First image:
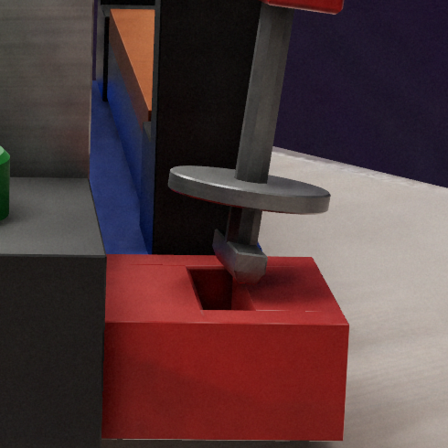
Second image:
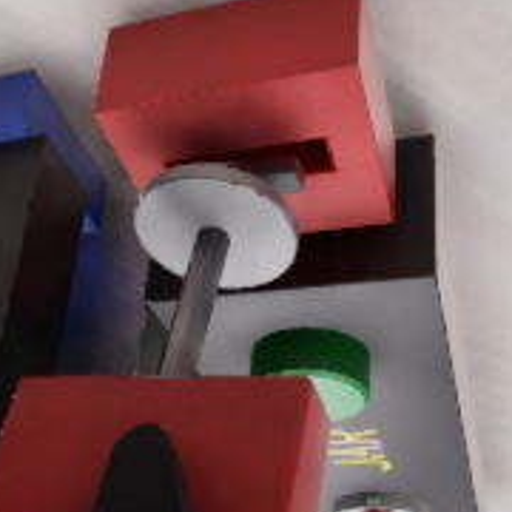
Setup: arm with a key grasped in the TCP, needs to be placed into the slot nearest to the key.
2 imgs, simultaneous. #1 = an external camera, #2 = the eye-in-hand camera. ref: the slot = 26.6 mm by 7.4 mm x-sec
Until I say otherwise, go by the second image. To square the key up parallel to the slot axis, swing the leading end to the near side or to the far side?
near side
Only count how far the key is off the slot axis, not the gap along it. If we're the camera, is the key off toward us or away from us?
toward us
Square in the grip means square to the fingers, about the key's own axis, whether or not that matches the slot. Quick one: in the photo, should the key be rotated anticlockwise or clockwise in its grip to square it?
It should be rotated anticlockwise in its grip.
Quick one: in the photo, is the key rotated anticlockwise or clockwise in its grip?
It's rotated clockwise in its grip.
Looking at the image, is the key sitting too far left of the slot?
Yes
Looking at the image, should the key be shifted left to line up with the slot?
No
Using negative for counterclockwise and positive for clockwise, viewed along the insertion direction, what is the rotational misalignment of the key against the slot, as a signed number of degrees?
-2.4°
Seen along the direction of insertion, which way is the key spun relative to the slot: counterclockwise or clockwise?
It's spun counterclockwise.
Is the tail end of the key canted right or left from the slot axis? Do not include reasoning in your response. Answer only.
left
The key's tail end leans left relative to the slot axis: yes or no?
yes
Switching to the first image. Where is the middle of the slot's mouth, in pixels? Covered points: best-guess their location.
(219, 287)
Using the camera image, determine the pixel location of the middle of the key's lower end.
(236, 272)
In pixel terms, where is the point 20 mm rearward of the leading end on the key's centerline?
(255, 149)
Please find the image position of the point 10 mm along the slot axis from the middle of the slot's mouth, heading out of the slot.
(222, 226)
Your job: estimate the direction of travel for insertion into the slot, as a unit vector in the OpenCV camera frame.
[-0.03, 0.97, 0.26]
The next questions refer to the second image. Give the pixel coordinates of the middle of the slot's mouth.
(249, 167)
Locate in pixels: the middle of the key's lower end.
(233, 167)
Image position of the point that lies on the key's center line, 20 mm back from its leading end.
(206, 262)
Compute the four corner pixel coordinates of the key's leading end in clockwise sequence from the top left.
(163, 165), (299, 149), (306, 170), (173, 184)
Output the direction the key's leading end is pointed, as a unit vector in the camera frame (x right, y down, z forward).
[0.24, -0.84, 0.49]
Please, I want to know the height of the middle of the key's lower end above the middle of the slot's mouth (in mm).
2.1
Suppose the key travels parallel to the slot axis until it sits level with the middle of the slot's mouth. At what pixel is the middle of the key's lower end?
(234, 157)
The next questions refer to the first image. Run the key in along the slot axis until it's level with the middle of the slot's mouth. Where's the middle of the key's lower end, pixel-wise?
(235, 284)
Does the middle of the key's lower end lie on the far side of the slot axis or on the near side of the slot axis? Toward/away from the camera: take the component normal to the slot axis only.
far side
